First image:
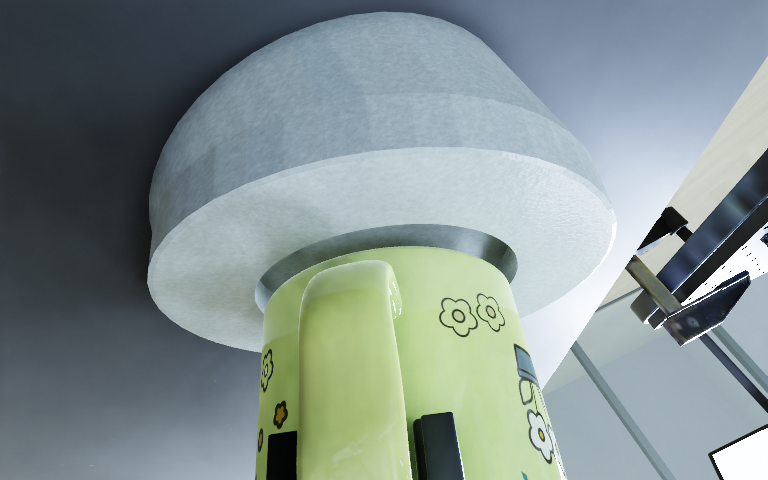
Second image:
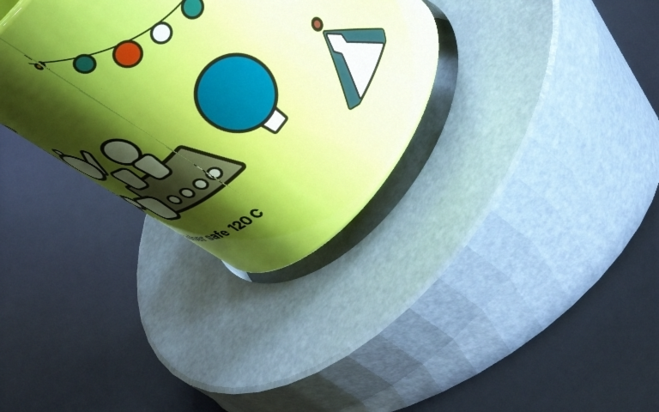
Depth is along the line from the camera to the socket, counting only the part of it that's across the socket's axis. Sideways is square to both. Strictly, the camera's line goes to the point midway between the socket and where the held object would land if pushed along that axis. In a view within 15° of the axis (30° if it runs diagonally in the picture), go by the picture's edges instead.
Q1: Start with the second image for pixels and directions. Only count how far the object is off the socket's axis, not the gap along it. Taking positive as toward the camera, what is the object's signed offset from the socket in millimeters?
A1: +5.9 mm
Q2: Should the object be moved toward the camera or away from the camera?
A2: away from the camera
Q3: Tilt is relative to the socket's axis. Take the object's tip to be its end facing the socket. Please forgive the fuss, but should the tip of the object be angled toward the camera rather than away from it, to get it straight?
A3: No
